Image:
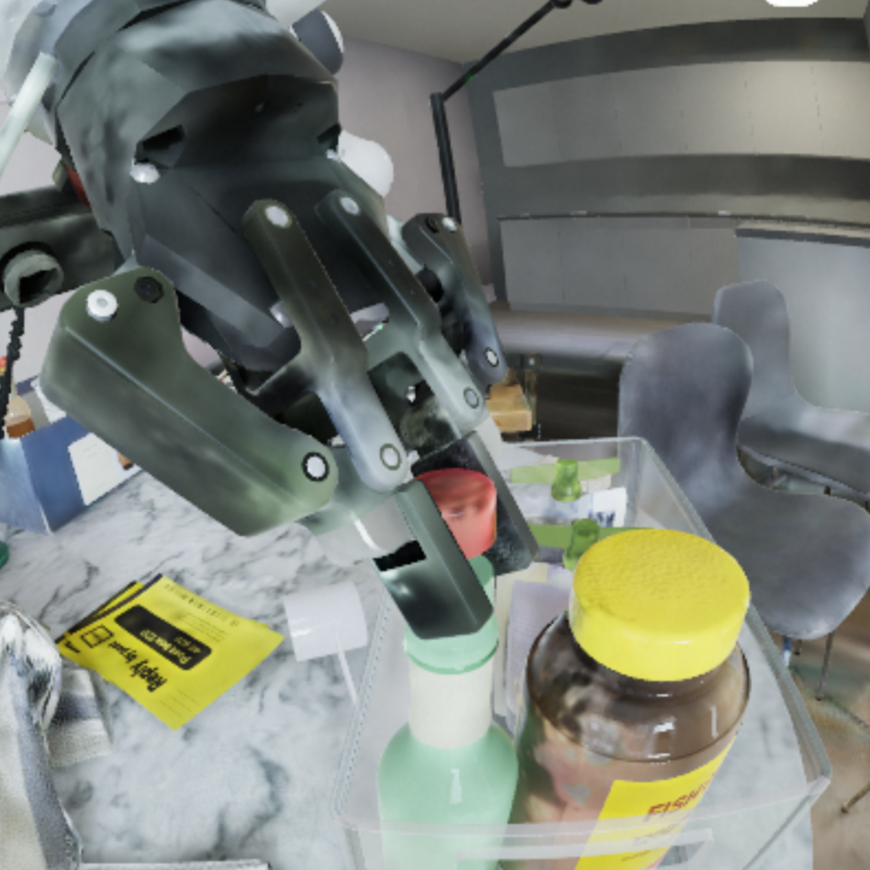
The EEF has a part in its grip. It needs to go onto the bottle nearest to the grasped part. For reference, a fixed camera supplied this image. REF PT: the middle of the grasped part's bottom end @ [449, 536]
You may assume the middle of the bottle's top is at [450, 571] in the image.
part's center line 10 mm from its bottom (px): [446, 499]
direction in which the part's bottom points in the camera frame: [0.19, 0.94, 0.29]
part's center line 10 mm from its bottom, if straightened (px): [448, 500]
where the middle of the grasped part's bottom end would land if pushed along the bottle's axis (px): [450, 570]

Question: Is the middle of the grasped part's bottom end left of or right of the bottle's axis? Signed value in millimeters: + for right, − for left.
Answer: 0.0

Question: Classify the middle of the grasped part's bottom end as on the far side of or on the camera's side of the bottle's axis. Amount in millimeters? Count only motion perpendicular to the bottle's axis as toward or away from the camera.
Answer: far side, 0.2 mm
